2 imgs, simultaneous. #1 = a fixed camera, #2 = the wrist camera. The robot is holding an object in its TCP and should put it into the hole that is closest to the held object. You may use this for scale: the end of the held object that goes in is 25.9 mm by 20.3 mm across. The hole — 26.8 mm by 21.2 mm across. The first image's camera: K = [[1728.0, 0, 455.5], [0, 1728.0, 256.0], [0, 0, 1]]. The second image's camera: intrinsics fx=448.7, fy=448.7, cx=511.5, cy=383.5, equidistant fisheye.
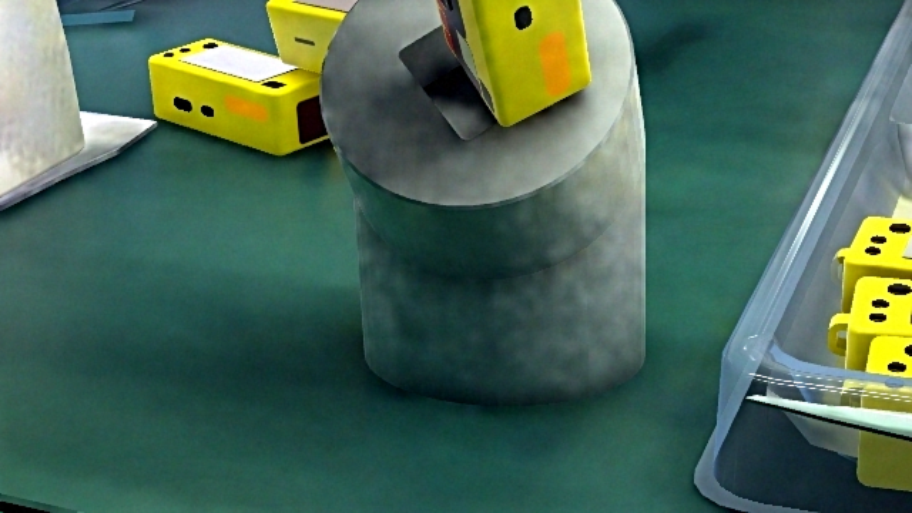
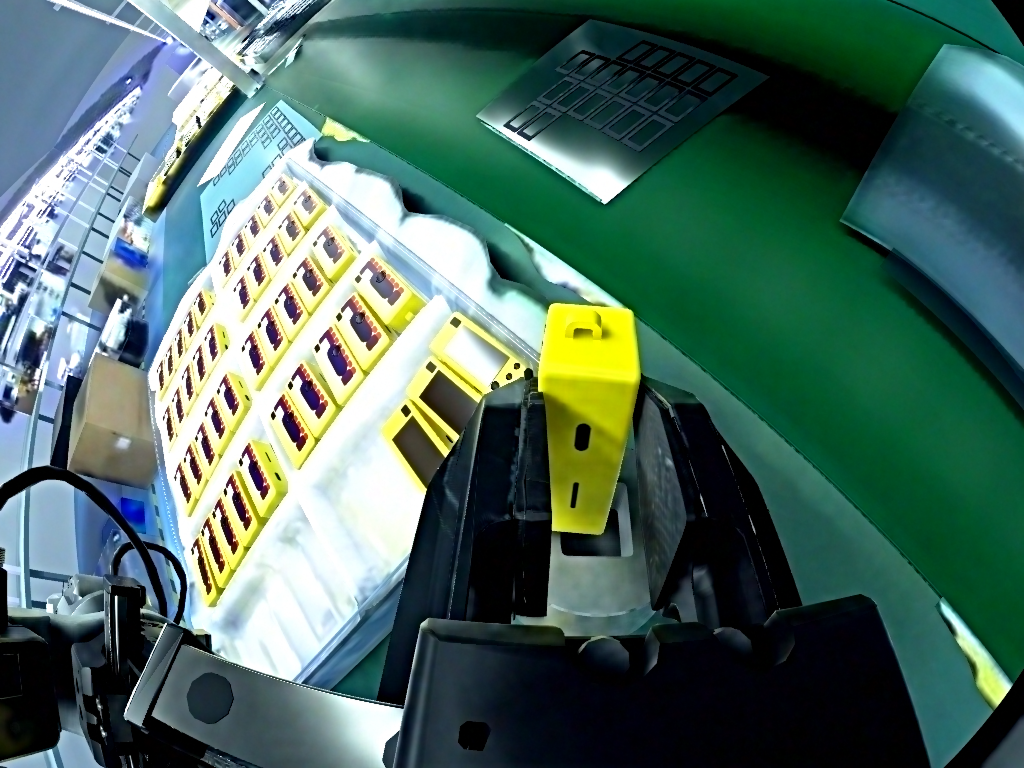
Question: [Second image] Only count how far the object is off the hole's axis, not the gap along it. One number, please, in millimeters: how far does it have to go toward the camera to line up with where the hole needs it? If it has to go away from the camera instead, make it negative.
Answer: +3.8 mm
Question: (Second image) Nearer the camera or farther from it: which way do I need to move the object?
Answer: Nearer the camera.
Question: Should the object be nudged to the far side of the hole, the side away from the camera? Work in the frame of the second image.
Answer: No
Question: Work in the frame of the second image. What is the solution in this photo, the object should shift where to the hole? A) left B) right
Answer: B
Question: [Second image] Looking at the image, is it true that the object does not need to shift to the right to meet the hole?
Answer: No
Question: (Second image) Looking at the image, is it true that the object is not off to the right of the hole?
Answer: Yes
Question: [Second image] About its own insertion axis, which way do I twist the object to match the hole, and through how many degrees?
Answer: Counterclockwise, through 4.7 degrees.
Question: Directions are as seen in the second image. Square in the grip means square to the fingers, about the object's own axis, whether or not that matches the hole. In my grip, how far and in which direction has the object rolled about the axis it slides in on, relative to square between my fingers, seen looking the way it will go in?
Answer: 5.3° clockwise
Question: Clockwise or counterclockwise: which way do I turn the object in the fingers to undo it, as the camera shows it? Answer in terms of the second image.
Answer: counterclockwise
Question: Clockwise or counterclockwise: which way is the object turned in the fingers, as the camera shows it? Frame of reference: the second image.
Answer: clockwise
